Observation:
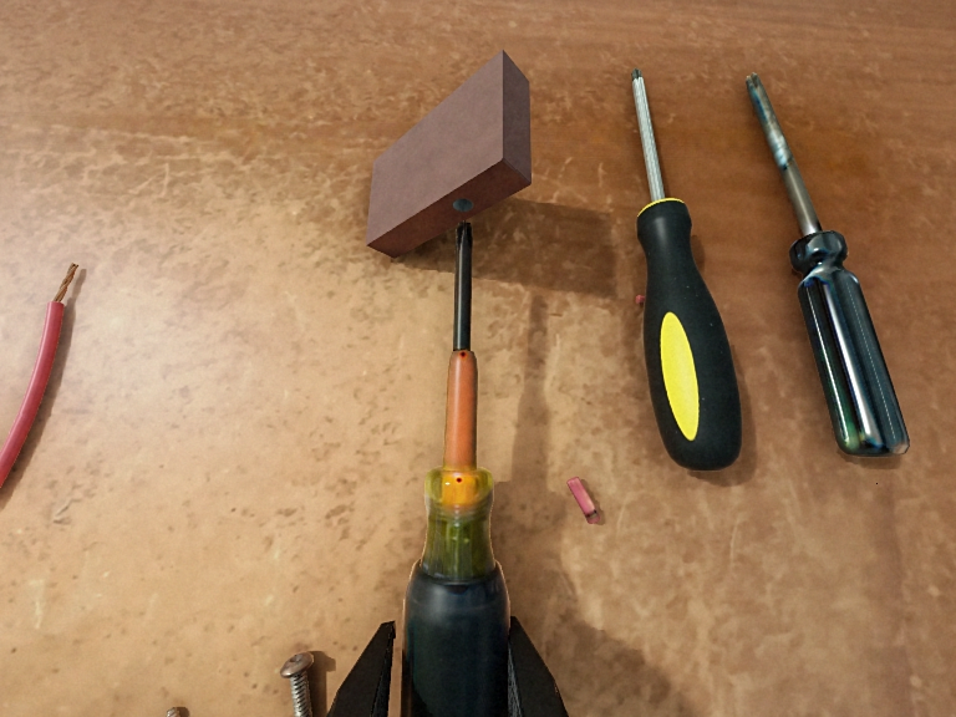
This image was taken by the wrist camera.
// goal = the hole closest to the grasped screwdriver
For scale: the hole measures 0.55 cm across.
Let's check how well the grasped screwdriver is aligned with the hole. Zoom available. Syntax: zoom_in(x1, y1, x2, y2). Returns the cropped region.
zoom_in(370, 190, 540, 360)
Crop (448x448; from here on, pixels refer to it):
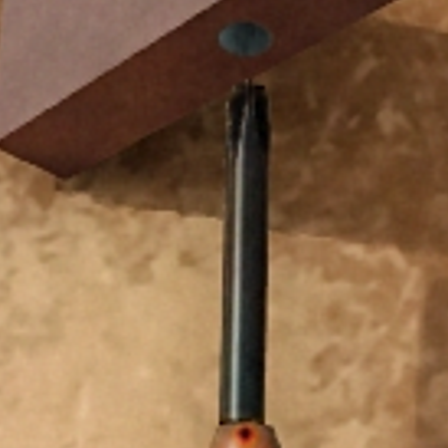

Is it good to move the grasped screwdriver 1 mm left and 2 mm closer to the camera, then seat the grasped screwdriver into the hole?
Not yet. Swing the grasped screwdriver's tail end 6 deg closer to the camera, pivoting on its leading end. Then make that move, and push it straight in.

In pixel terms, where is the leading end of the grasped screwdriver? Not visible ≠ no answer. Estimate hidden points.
(249,84)

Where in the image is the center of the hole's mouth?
(244,39)

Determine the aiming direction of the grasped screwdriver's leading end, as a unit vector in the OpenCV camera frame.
[0.02, -0.99, 0.15]

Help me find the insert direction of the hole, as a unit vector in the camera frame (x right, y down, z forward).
[0.02, -0.97, 0.25]

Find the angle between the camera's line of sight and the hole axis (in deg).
54

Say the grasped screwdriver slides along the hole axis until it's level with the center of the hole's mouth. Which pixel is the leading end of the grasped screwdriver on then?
(250,52)

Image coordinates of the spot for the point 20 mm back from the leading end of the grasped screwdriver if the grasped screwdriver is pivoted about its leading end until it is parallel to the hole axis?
(244,256)
